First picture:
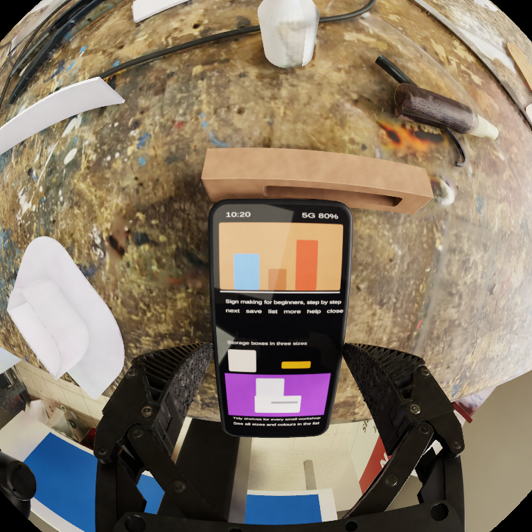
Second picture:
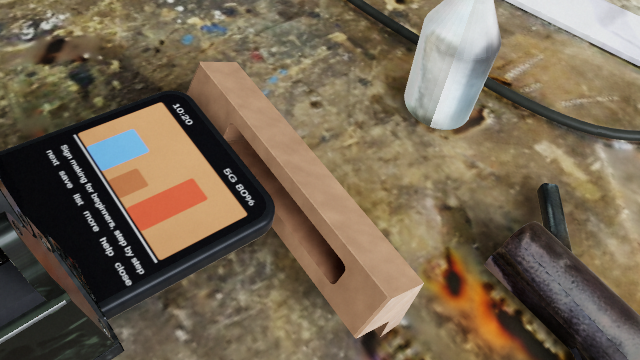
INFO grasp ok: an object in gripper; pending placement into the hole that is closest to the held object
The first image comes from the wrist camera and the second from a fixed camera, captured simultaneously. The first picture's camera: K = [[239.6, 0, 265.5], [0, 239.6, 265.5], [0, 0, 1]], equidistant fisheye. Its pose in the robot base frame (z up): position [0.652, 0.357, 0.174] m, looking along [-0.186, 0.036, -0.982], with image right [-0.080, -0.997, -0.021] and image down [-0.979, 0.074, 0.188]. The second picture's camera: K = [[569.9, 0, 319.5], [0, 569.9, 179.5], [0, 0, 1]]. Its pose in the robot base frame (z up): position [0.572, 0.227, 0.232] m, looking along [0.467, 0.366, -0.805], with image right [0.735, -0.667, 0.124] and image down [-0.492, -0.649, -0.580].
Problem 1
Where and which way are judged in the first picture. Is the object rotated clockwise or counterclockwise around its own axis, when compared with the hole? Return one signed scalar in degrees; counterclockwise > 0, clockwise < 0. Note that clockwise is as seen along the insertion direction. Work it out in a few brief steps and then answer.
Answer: Across its leading end, its midline runs from [218, 199] to [342, 201]
Matched to the hole, that would run from [218, 199] to [343, 201]
So it's rolled about 0°
=> 0

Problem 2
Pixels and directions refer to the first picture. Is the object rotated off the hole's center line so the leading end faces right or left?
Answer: right

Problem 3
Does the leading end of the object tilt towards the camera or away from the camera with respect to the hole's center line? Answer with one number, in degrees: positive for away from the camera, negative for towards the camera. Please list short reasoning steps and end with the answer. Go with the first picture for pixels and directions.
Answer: If it were straight, the object would be seen about 60° from end-on
It's seen about 82° from end-on
Its tail end leans 82 - 60 = 22° away from the camera, so its leading end points towards the camera
=> -22
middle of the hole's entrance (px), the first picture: [336, 195]
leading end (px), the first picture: [281, 199]
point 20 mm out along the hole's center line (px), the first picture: [339, 227]
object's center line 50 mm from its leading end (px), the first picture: [280, 287]
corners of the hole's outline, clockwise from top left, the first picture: [263, 185], [403, 198], [395, 206], [263, 196]
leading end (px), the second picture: [230, 150]
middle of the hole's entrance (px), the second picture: [279, 198]
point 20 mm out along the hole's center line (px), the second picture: [240, 206]
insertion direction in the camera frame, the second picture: [0.67, -0.13, 0.73]
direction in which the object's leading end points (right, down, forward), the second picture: [0.78, -0.41, 0.47]
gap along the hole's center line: 3.7 mm
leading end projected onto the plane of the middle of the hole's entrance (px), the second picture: [236, 149]
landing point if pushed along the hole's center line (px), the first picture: [281, 193]
